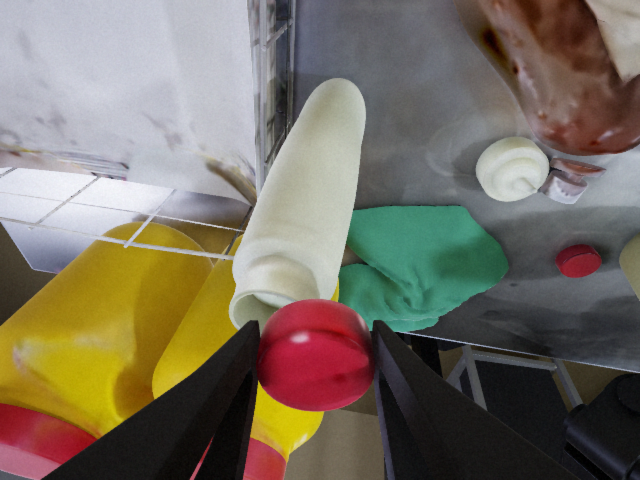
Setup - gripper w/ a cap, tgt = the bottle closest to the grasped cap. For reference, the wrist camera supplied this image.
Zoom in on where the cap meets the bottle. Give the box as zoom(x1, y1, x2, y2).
zoom(110, 160, 430, 480)
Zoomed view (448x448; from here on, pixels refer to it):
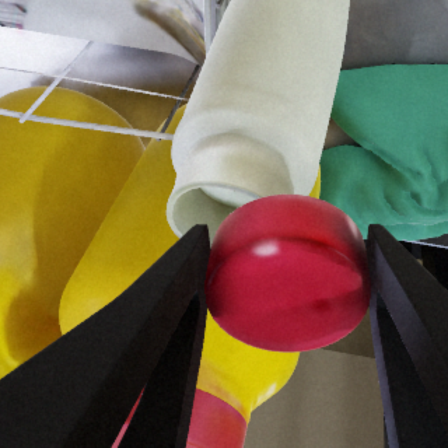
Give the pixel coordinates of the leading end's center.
(288, 255)
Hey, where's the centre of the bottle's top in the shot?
(224, 225)
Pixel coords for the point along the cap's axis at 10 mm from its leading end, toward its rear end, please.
(288, 287)
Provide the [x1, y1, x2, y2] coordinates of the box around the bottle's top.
[165, 182, 285, 261]
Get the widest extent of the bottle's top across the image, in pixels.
123 px
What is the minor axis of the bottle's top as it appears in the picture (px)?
73 px
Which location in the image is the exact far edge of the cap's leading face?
(274, 307)
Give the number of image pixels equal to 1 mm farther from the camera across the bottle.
2.3
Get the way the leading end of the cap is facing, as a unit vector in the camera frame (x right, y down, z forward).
[0.00, -0.45, 0.89]
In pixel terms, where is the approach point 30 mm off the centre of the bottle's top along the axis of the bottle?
(189, 337)
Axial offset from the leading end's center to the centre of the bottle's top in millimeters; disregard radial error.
7.0 mm
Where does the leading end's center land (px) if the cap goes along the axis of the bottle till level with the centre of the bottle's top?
(292, 232)
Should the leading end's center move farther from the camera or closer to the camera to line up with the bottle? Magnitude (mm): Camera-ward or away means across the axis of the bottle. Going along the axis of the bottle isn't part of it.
farther, 3.8 mm
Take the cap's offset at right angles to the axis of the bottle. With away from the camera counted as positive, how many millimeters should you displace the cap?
3.8 mm
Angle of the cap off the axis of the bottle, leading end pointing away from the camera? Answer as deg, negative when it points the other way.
+13
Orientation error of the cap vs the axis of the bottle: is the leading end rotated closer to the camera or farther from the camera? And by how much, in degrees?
farther, 13 degrees
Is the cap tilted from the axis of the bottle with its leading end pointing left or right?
left
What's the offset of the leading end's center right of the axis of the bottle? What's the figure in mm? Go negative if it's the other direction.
+17.9
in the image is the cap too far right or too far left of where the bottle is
too far right
